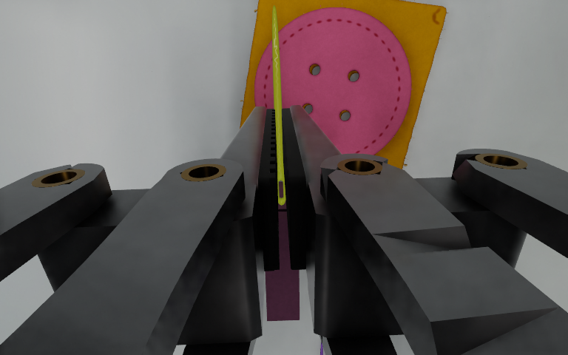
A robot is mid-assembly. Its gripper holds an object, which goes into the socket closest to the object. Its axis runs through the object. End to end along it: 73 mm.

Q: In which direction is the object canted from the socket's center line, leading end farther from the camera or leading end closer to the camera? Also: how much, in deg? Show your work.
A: If it were straight, the object would be seen about 72° from end-on
It's seen about 56° from end-on
Its tail end leans 72 - 56 = 16° closer to the camera, so its leading end points farther from the camera
Answer: farther, 16°

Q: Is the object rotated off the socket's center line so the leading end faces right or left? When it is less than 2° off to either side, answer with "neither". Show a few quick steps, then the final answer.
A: Leading end at (281, 204)
50 mm back along its center line: (276, 82)
If it were straight, that would be at (278, 80)
The difference has a component of 1.4 px left
At about 2.76 px/mm, that's 1.4 / 2.76 = 0.5 mm
Its tail end leans asin(0.5 / 50) = 1° that way, so its leading end points right
Answer: neither

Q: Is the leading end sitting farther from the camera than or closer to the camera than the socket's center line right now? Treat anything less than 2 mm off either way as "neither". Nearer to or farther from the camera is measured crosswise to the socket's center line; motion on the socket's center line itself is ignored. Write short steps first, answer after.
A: Leading end at (281, 204), socket at (283, 210)
Gap along the axis ≈ 2.2 mm
Pushed straight in, it lands at (281, 209)
Its miss has a component of 0.8 px farther from the camera
Scale that way ≈ 0.78 px/mm
Offset = 0.8 / 0.78 = 1.0 mm
Answer: neither

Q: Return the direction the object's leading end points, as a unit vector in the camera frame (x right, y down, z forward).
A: [0.03, 0.88, 0.48]

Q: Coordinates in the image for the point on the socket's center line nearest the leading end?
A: (283, 205)
